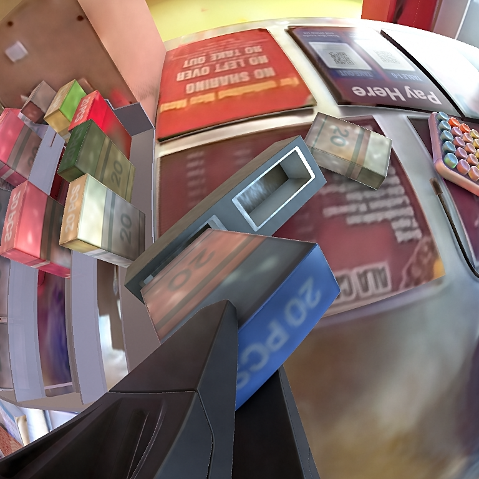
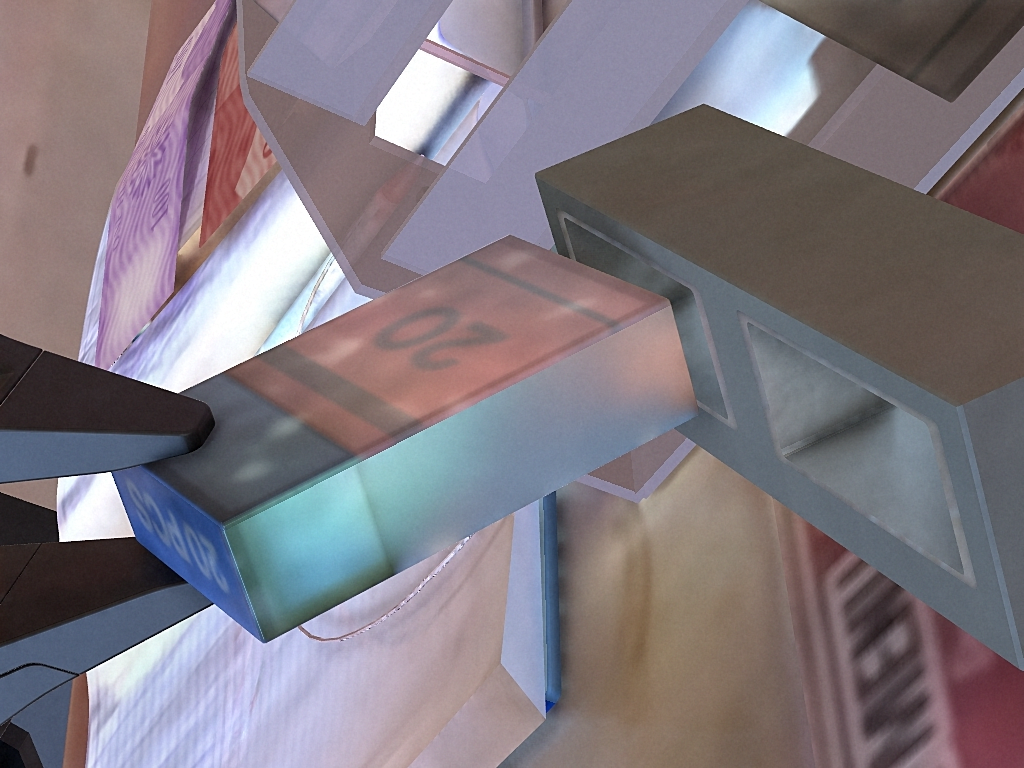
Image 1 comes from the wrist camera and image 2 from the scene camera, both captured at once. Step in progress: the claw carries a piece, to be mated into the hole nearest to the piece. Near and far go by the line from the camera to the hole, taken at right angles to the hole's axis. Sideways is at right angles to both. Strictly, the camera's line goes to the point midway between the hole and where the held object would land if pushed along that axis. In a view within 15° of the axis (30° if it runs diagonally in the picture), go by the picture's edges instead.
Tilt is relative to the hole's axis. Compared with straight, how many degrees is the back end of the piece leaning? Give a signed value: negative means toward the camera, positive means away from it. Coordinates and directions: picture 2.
-8°
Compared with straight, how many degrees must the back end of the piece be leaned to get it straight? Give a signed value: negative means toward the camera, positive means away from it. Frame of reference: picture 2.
+8°
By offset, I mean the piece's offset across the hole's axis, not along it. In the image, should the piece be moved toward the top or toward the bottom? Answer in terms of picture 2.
Bottom
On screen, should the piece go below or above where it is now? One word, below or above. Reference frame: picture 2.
below
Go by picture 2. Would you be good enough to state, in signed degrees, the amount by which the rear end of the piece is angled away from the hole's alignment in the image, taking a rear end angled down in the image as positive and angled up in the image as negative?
+3°
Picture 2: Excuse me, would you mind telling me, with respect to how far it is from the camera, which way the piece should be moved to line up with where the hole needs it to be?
Nearer the camera
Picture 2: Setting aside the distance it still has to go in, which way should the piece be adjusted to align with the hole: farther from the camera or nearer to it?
Nearer
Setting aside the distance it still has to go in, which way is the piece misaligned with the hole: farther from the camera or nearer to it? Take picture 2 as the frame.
Farther
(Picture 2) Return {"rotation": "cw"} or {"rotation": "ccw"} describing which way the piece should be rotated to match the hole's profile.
{"rotation": "ccw"}
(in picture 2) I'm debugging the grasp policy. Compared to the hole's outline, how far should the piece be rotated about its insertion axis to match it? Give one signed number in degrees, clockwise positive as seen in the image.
-2°
